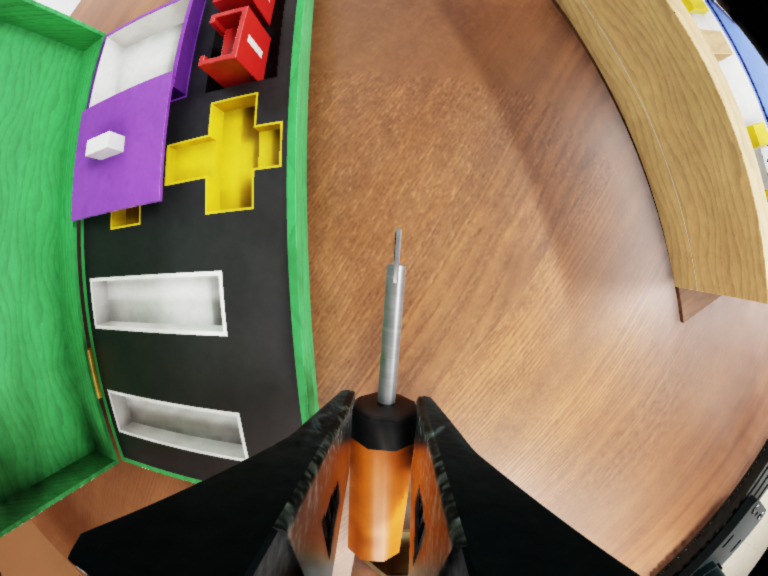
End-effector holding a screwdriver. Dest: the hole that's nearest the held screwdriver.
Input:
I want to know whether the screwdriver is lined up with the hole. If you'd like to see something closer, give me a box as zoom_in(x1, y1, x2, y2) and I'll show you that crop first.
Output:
zoom_in(250, 356, 470, 576)
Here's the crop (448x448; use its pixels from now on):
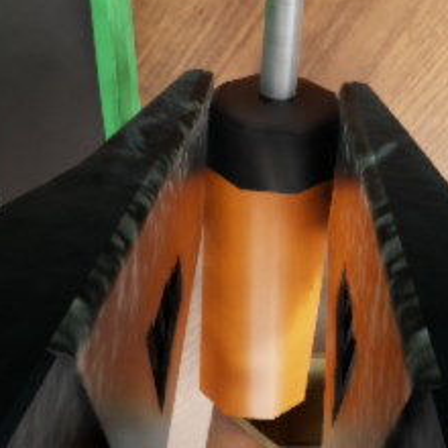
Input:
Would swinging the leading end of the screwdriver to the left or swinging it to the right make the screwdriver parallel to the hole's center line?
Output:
Right
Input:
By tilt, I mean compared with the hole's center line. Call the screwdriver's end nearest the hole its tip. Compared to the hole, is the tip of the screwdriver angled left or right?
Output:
Left.
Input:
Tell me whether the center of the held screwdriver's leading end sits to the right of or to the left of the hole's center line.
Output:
Left
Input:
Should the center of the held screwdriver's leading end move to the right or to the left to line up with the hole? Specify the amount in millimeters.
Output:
9 mm right
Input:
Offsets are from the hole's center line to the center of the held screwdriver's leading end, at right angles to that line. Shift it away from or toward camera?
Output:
Toward
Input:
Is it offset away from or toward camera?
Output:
Away
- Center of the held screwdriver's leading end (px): [252, 384]
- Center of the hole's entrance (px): [306, 400]
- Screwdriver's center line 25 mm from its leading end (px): [261, 287]
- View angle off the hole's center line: 39°
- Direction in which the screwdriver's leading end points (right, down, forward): [-0.07, 0.99, 0.09]
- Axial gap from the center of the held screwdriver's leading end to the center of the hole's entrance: 2 mm
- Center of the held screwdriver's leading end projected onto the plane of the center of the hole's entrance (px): [253, 390]
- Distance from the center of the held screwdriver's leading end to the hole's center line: 10 mm
